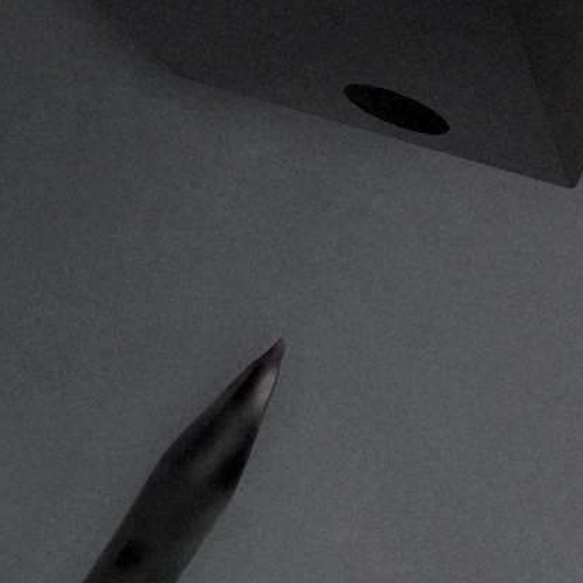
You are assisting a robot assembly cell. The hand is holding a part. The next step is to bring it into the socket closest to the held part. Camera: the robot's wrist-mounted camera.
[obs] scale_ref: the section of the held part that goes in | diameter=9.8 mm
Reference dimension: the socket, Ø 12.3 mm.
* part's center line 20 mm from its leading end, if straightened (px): [214, 494]
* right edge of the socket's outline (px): [449, 131]
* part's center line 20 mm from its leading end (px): [192, 482]
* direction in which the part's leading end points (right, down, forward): [0.53, -0.84, -0.12]
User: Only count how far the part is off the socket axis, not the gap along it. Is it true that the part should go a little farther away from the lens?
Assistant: No
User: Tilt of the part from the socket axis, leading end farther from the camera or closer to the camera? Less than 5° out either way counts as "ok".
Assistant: ok
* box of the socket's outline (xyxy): [343, 83, 450, 134]
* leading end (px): [284, 339]
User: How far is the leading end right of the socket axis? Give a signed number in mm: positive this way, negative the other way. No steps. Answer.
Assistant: -0.7
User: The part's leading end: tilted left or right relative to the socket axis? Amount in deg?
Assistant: 9° right
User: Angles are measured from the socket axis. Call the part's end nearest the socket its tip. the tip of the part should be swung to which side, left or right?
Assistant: left
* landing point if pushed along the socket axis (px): [386, 114]
